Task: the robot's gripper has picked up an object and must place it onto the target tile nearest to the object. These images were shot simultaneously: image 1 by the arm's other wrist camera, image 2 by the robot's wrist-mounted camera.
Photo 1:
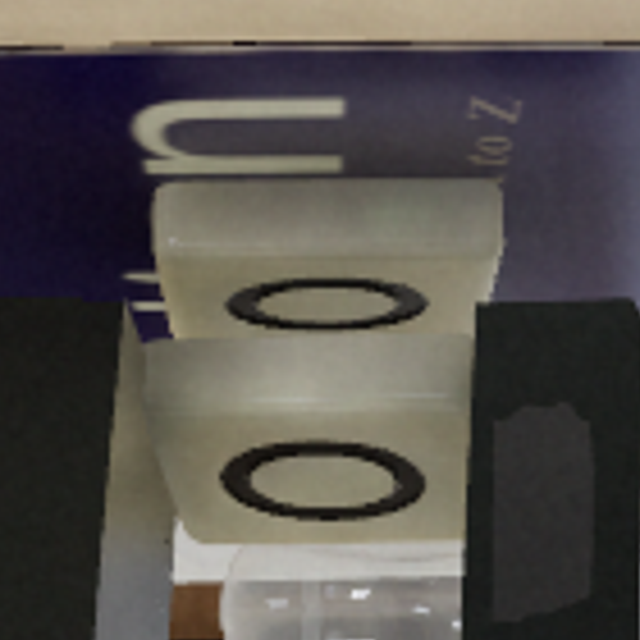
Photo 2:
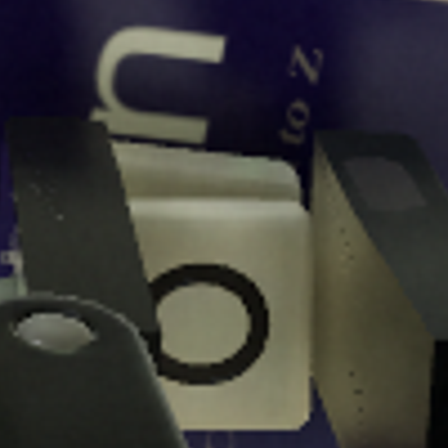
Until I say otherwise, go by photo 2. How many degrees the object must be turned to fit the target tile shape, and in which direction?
8° clockwise

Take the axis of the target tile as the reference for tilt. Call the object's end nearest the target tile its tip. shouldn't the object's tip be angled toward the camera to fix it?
yes

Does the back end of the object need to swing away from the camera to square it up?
Yes

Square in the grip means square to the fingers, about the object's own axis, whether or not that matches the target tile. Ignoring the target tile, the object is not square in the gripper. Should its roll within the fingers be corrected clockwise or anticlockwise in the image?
Clockwise

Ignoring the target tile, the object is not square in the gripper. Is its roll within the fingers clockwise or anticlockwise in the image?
Anticlockwise

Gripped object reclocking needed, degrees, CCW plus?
-2°
